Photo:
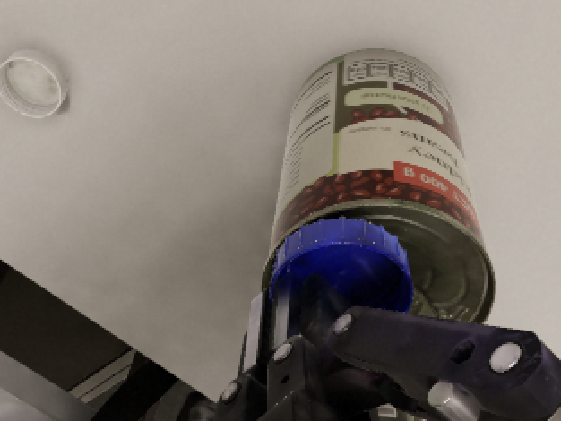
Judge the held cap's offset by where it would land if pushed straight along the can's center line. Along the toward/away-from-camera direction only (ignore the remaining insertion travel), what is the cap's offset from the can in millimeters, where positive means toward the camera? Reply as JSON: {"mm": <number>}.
{"mm": 22.7}
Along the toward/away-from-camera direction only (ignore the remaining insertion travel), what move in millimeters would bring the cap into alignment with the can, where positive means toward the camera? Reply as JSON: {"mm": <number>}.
{"mm": -22.7}
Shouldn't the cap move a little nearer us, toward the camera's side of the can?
No
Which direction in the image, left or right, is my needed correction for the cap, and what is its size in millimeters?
Right, 11.0 mm
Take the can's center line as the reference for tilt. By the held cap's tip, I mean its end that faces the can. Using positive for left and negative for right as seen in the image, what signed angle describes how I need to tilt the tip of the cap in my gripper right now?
-2°
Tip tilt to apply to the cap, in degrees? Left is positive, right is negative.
-2°
